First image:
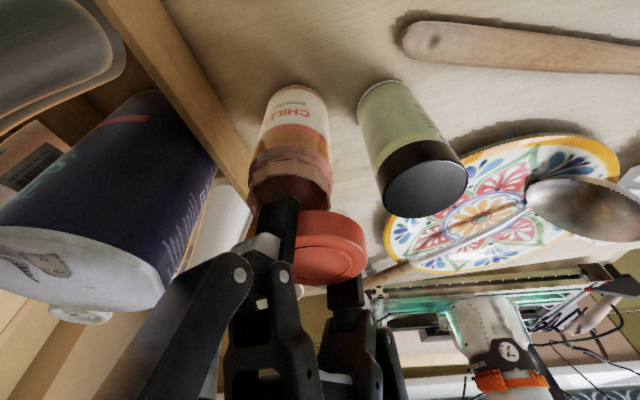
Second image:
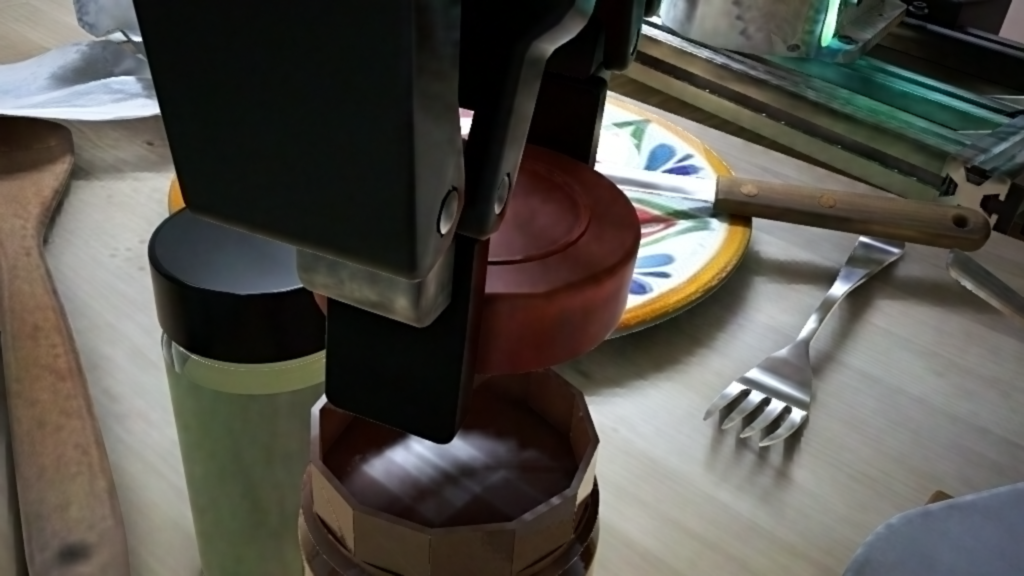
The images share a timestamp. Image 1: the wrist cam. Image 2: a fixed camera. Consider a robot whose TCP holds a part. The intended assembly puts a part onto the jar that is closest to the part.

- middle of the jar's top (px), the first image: (289, 204)
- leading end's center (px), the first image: (315, 241)
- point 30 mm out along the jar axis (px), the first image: (285, 248)
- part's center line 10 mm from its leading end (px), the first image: (315, 257)
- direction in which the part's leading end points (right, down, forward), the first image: [0.00, -0.74, 0.68]
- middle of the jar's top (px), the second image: (453, 425)
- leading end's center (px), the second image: (471, 275)
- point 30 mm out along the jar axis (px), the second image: (459, 276)
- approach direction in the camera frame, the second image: [-0.06, 0.83, 0.55]
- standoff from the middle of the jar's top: 18 mm
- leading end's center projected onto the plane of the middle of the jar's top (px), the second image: (467, 357)
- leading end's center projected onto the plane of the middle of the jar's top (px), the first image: (315, 216)
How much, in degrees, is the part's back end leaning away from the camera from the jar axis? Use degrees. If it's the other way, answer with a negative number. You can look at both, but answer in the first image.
1
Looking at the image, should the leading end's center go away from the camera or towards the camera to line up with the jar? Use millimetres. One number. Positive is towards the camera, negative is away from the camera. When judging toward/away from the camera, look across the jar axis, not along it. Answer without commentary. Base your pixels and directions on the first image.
11
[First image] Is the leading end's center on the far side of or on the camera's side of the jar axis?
far side
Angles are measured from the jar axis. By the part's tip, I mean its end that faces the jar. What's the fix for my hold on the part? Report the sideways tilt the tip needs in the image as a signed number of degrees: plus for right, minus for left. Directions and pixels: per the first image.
-2°
